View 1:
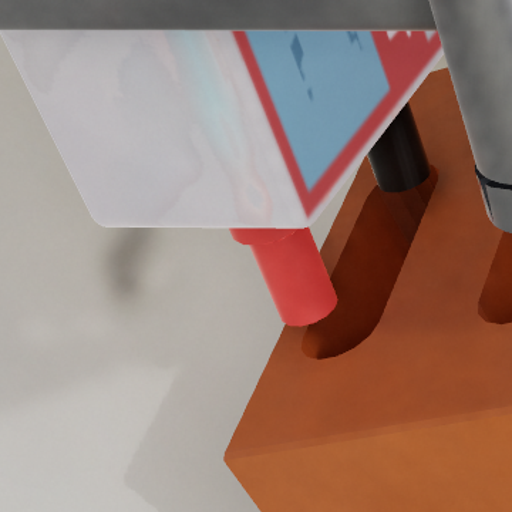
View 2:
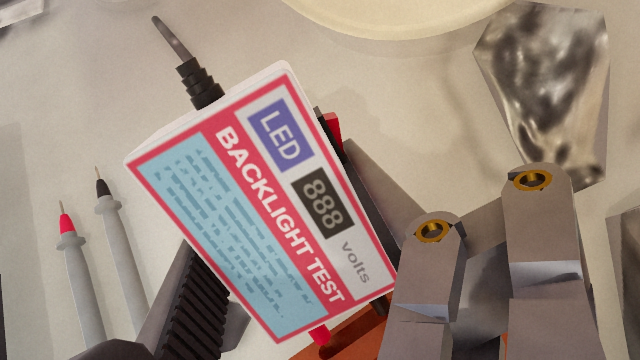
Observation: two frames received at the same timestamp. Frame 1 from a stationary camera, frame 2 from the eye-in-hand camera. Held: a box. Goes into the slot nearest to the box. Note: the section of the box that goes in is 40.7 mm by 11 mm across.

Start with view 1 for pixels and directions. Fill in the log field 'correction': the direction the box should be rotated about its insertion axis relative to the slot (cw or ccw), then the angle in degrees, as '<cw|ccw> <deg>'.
ccw 9
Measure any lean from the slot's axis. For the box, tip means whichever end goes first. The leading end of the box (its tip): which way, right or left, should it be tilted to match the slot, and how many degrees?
Right, 9°
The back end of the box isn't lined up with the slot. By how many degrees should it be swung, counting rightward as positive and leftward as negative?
-9°
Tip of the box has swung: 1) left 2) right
1
